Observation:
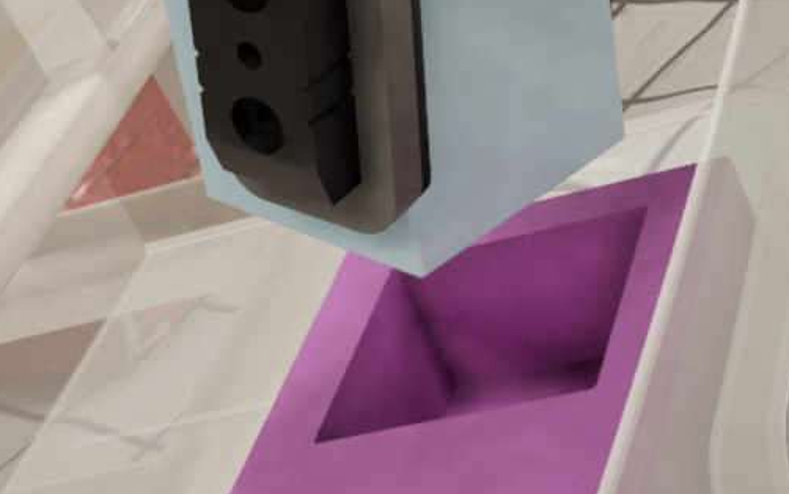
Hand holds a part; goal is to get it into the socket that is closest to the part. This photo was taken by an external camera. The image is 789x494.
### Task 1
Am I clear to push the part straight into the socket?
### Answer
Not yet. Tilt the part's top 15.0° left and 5.0° away from the camera, pivoting on its lower end. Twist it 27.9° counterclockwise, as seen from its top. Move the part 0.8 mm left and 1.5 mm away from the camera. Then slide it straight in.
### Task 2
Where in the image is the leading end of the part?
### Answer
[416, 168]
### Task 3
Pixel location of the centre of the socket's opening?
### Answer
[485, 321]
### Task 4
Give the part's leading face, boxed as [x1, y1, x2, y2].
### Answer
[205, 74, 627, 281]
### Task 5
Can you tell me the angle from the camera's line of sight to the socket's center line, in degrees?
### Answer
60.7°
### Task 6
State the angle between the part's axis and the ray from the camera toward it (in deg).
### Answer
61.4°
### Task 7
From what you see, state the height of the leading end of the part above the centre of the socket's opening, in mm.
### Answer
23.0 mm
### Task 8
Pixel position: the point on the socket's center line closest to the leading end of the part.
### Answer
[407, 167]
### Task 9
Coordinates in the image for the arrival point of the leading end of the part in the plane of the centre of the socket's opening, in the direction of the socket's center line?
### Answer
[494, 323]
